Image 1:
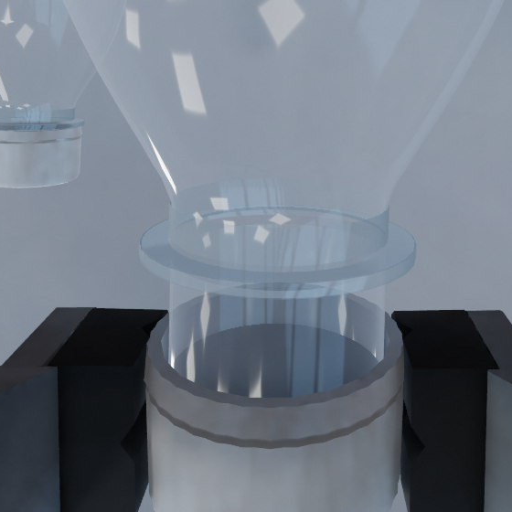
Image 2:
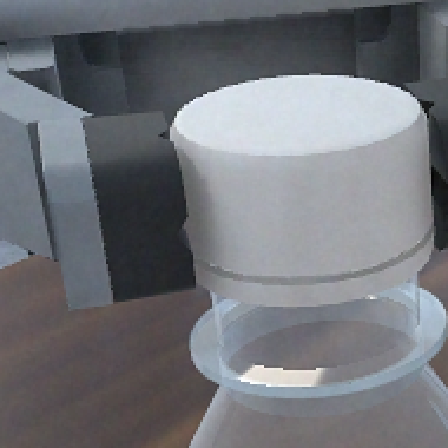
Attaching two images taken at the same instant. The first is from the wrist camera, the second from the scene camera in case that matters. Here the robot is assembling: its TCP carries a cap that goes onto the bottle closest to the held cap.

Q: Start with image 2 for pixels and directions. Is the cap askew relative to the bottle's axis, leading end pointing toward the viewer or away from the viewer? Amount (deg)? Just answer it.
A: 2° away

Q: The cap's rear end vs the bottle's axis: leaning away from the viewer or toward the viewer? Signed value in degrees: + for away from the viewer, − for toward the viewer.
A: -2

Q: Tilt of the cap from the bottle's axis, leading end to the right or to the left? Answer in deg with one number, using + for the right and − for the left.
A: -1
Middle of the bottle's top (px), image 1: [279, 251]
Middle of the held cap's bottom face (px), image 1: [276, 332]
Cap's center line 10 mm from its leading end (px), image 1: [275, 410]
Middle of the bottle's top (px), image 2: [319, 320]
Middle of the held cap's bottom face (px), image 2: [310, 250]
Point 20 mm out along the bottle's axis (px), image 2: [303, 173]
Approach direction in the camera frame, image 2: [0.04, 0.89, 0.46]
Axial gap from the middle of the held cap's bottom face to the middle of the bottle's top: 10 mm
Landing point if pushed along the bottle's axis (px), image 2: [317, 320]
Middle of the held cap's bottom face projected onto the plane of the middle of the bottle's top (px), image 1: [278, 252]
